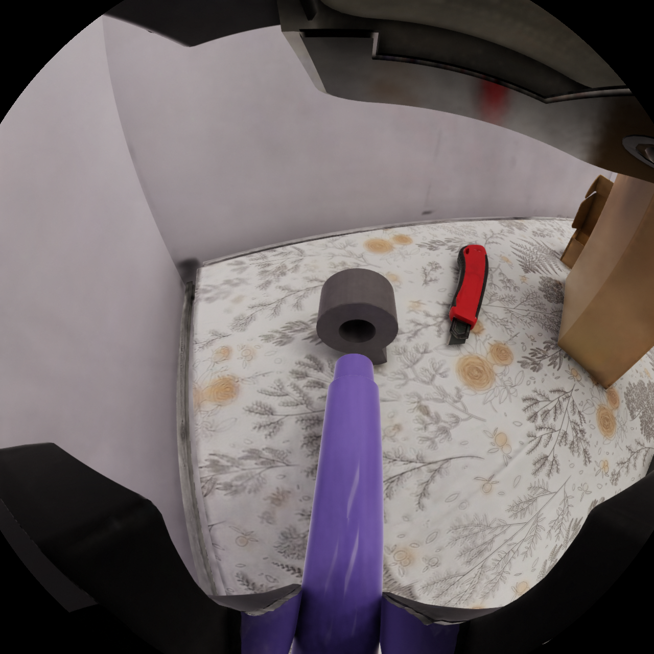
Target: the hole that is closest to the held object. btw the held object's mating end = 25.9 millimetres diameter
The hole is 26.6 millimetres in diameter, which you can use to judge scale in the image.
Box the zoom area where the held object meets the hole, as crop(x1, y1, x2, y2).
crop(260, 270, 480, 490)
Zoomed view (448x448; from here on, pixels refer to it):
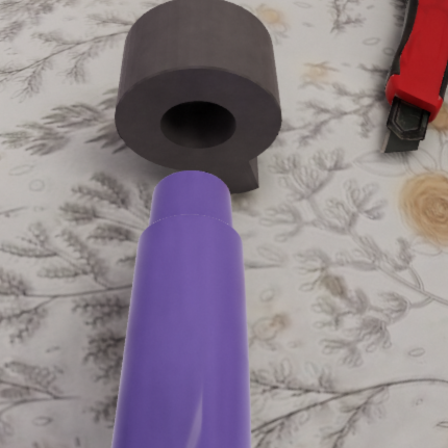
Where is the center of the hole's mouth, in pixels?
(198, 126)
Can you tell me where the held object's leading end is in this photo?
(191, 195)
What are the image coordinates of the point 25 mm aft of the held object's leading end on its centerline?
(189, 259)
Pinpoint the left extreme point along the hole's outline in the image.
(160, 125)
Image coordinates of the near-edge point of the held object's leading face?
(192, 168)
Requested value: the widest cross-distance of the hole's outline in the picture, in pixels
76
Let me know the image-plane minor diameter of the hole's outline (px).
47
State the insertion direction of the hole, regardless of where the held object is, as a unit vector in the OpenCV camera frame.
[0.08, -0.77, 0.63]
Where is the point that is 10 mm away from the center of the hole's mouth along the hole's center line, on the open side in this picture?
(197, 149)
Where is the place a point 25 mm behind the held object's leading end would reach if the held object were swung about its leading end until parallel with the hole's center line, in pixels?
(189, 267)
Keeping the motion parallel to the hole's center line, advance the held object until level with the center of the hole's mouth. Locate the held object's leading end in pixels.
(193, 126)
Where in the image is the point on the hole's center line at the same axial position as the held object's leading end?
(197, 195)
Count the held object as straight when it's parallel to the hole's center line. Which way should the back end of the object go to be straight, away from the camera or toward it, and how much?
Away from the camera, 10.8 degrees.
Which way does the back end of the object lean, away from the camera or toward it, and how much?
Toward the camera, 10.8 degrees.
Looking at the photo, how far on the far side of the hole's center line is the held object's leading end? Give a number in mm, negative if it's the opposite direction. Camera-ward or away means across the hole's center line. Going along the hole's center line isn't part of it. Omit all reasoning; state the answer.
0
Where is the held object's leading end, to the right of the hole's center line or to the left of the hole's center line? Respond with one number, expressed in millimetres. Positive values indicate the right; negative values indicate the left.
-2
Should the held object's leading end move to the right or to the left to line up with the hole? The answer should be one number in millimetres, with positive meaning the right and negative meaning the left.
+2
